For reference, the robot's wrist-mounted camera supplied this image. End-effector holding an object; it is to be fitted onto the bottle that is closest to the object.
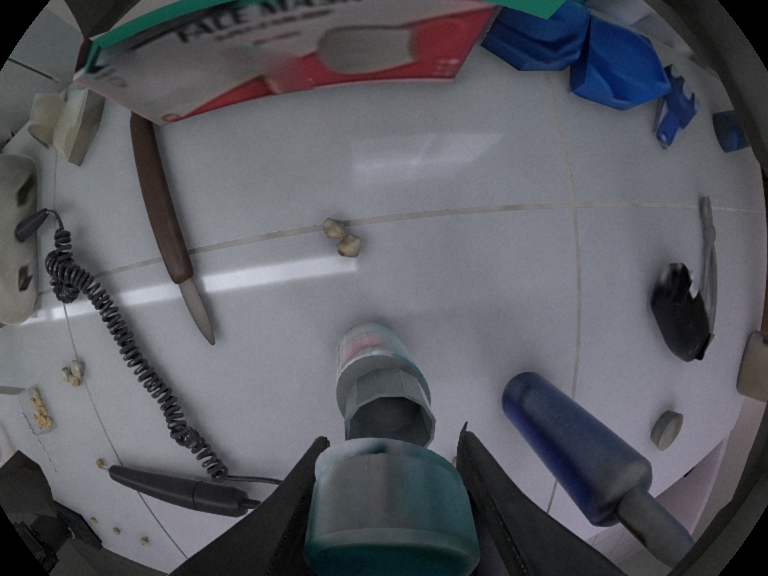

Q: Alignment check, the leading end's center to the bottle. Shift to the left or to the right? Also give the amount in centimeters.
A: 0.24 cm right
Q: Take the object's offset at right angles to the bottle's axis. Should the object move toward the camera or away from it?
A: away
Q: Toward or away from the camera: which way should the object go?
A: Away from the camera
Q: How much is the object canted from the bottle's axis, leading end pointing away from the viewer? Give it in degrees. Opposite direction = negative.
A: -11
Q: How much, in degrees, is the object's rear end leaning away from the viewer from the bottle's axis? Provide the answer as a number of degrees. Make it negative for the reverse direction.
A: 11
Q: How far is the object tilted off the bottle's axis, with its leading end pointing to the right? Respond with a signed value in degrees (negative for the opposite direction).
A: 8
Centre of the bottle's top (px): [390, 432]
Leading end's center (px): [389, 490]
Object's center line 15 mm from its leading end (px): [386, 541]
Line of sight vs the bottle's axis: 36°
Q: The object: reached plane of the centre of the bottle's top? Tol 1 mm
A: No
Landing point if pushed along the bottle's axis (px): [382, 430]
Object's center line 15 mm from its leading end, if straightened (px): [394, 536]
